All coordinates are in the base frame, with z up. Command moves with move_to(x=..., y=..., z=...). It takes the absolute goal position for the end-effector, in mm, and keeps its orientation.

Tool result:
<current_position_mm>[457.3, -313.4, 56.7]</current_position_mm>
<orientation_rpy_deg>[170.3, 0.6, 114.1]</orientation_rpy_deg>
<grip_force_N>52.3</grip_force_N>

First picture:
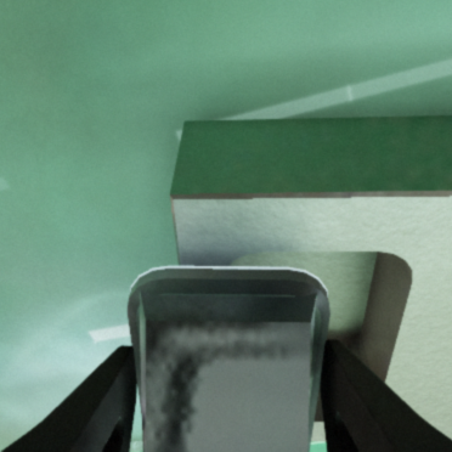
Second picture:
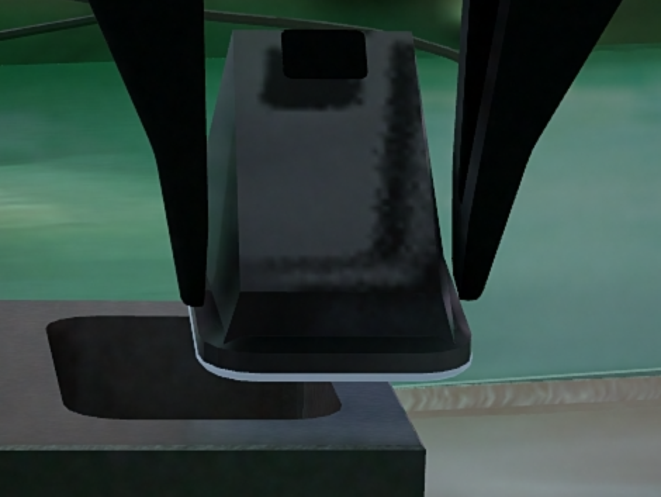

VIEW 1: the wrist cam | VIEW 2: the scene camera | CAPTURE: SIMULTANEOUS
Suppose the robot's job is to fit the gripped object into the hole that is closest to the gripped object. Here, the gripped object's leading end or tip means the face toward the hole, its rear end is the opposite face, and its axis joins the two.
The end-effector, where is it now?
[457.3, -313.4, 56.7]

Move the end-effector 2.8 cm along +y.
move_to(x=457.3, y=-285.4, z=56.7)
